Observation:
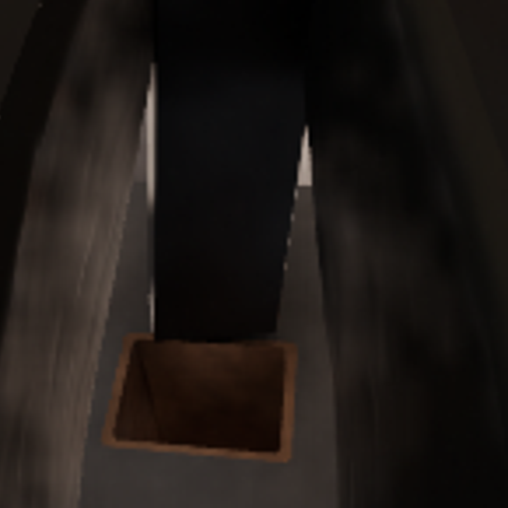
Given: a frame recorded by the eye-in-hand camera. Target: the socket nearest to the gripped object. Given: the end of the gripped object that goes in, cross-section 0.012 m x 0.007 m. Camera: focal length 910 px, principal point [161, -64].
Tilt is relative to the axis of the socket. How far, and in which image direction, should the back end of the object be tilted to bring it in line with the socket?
8° to the left
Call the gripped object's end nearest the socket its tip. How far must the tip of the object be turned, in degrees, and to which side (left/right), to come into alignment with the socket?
8 degrees, right
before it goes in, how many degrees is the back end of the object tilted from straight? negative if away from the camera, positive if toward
+6°
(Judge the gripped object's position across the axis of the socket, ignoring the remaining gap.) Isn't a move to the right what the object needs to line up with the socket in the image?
No
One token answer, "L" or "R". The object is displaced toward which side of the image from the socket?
R
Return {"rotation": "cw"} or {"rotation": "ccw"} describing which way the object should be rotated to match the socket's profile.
{"rotation": "cw"}
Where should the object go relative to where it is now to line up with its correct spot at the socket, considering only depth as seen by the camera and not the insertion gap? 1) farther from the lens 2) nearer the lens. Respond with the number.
2
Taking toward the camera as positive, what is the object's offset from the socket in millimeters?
-7.6 mm
